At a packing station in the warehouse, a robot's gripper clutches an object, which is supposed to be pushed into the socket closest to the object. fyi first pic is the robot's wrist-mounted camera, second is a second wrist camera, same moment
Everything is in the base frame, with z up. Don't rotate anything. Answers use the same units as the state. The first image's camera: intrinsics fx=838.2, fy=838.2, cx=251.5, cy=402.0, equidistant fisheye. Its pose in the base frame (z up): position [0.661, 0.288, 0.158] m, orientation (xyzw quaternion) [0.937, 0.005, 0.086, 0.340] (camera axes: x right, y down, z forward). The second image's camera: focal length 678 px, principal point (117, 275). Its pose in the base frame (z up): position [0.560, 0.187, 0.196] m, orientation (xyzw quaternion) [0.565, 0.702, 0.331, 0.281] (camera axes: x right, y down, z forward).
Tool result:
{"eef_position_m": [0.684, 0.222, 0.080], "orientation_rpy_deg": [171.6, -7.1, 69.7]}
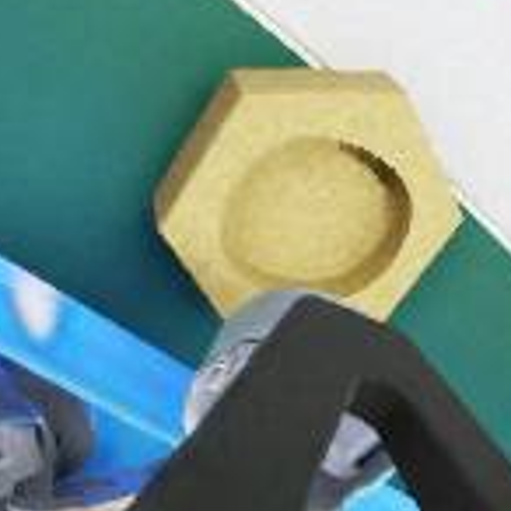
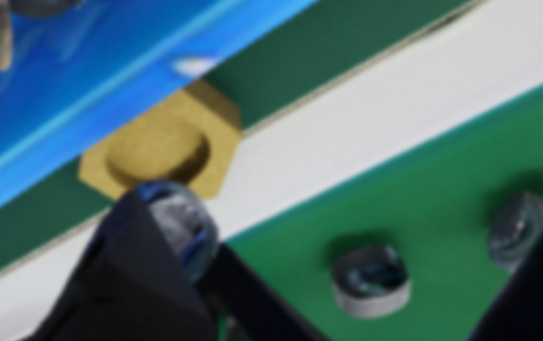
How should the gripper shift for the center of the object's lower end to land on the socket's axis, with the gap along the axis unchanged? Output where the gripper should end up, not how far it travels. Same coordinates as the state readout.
[0.693, 0.225, 0.080]
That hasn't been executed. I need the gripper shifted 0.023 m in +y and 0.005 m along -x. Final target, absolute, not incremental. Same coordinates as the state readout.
[0.679, 0.245, 0.080]
